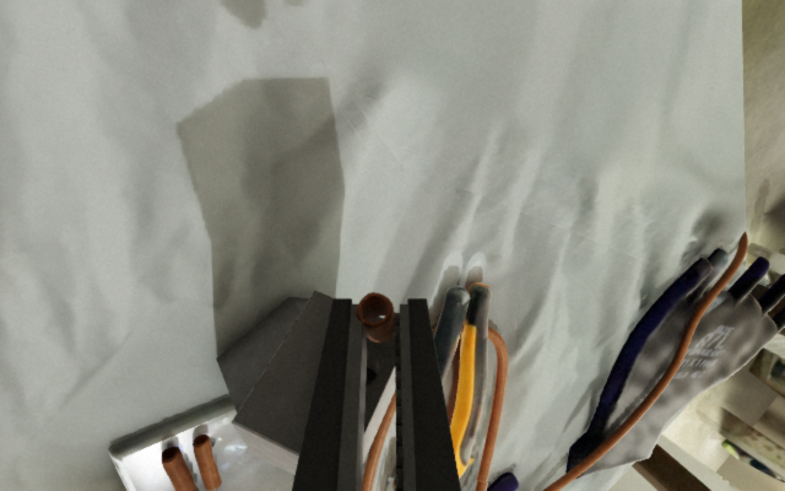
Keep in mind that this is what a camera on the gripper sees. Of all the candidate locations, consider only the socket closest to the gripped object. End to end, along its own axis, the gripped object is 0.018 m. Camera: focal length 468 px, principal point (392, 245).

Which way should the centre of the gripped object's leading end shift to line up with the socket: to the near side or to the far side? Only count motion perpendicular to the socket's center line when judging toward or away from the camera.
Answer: near side
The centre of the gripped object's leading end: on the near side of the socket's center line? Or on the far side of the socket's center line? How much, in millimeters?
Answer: far side, 2 mm
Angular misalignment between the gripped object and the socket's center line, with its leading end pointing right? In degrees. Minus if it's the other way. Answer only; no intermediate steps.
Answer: 8
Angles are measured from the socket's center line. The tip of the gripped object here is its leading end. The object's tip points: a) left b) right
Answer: b
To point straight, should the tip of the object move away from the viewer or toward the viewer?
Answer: toward
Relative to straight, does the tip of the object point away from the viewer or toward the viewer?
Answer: away
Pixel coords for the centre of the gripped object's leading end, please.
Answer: (382, 327)
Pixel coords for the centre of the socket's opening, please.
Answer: (360, 369)
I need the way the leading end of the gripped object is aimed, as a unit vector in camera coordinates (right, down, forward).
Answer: [0.08, 0.41, 0.91]
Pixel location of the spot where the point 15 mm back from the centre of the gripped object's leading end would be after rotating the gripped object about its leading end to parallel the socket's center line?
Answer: (385, 298)
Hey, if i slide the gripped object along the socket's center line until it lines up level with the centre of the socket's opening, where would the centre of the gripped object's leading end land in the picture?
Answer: (379, 362)
